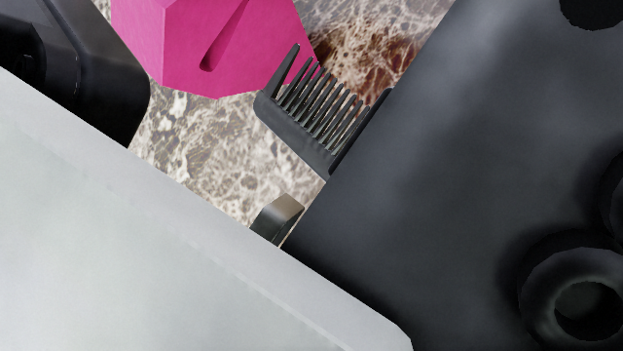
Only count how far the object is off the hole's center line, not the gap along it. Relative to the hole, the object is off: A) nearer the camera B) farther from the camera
A
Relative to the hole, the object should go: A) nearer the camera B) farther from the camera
B
